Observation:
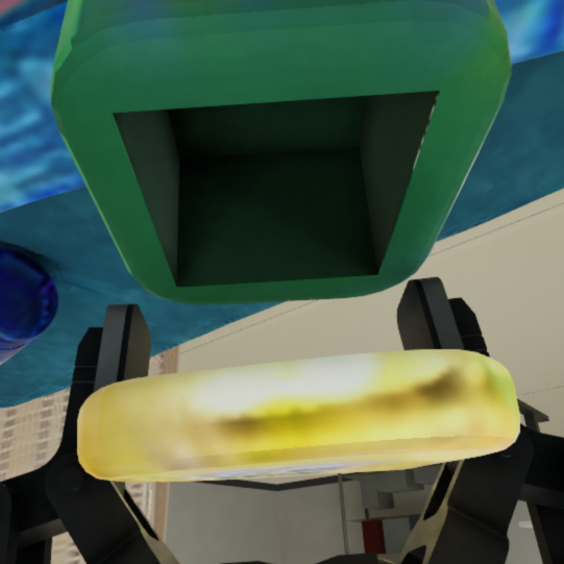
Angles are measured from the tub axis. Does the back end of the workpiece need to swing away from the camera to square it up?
No
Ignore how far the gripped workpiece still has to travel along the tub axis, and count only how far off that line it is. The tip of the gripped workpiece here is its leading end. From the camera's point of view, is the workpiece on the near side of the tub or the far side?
The far side.
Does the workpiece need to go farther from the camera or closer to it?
Closer to the camera, by 27.4 mm.
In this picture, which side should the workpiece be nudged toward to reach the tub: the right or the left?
It should be nudged toward the right.
